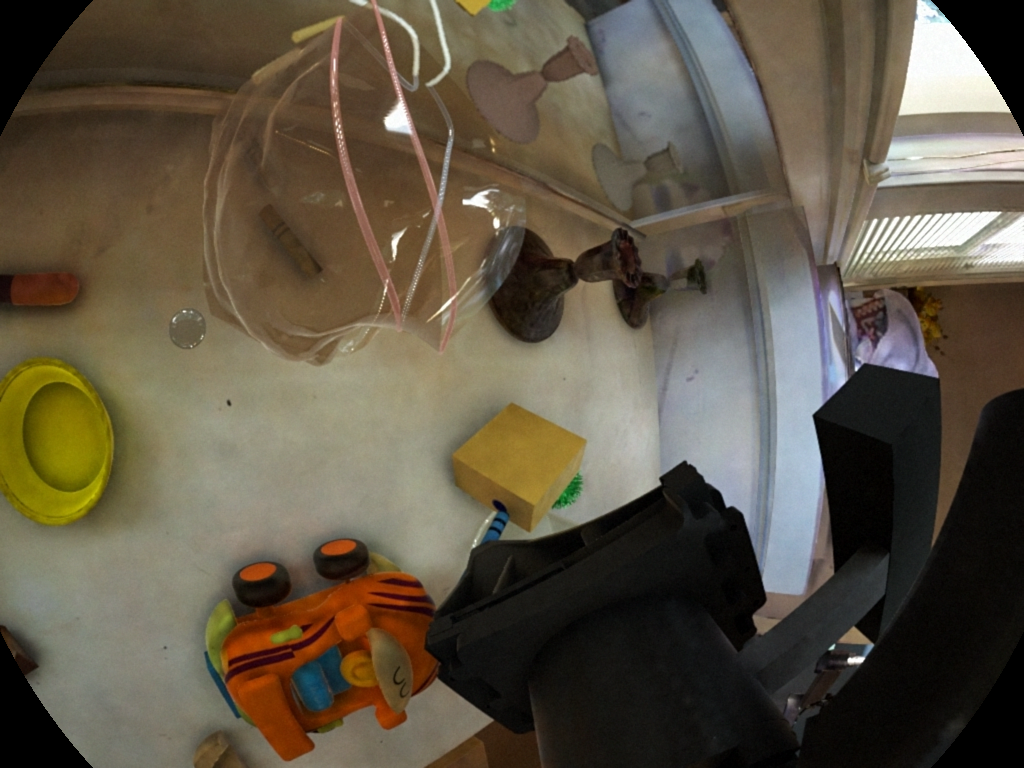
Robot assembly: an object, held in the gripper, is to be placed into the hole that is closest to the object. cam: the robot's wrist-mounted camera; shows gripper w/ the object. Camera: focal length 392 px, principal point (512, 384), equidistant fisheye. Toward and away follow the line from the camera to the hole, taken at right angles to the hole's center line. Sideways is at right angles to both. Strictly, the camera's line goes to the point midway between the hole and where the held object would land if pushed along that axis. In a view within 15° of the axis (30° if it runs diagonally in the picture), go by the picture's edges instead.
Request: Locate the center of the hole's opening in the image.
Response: (499, 506)
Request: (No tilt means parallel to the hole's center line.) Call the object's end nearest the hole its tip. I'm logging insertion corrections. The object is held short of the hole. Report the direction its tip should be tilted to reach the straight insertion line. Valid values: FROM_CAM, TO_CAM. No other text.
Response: TO_CAM
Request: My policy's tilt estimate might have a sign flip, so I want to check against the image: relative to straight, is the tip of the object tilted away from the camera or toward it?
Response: The tip is tilted away from the camera.
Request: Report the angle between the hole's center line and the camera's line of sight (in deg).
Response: 63.0°
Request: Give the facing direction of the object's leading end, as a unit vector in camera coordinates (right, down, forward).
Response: [0.34, -0.44, 0.83]
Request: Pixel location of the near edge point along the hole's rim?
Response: (501, 503)
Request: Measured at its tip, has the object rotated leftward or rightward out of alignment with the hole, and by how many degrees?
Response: Leftward, 10.6°
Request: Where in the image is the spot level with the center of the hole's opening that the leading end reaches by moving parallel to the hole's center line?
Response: (507, 510)
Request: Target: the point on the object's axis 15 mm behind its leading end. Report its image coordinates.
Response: (494, 532)
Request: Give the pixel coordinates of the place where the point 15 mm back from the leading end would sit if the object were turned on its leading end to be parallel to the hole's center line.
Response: (487, 532)
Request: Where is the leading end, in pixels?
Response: (503, 514)
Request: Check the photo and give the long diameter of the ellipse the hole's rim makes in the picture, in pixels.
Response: 15 px
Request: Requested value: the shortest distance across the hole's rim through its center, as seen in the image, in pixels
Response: 7 px
